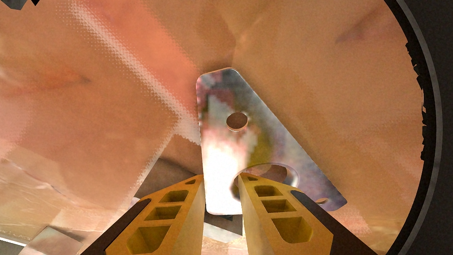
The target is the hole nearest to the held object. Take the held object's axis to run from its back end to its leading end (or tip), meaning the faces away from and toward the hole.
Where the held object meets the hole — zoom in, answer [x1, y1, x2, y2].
[110, 15, 350, 255]
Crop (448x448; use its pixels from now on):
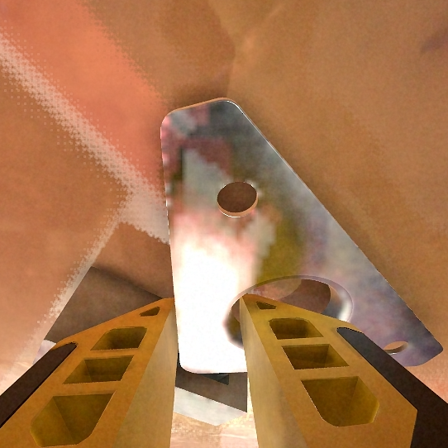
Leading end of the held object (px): (187, 368)
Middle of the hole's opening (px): (194, 366)
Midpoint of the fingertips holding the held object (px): (209, 308)
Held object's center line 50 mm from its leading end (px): (290, 315)
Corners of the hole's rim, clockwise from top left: (157, 345), (229, 374), (228, 385), (154, 357)
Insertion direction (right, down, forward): [-0.53, 0.65, 0.54]
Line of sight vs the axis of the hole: 33°
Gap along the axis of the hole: 3.3 mm
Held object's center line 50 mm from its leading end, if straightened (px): (265, 314)
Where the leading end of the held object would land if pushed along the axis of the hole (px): (183, 371)

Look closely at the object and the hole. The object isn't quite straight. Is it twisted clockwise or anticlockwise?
anticlockwise

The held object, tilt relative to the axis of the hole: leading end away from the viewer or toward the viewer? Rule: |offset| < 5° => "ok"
Toward

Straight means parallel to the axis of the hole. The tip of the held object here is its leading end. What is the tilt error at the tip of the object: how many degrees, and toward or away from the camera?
15° toward the camera

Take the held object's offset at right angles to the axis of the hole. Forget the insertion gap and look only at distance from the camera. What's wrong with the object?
Too close to the camera.
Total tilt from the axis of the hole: 16°
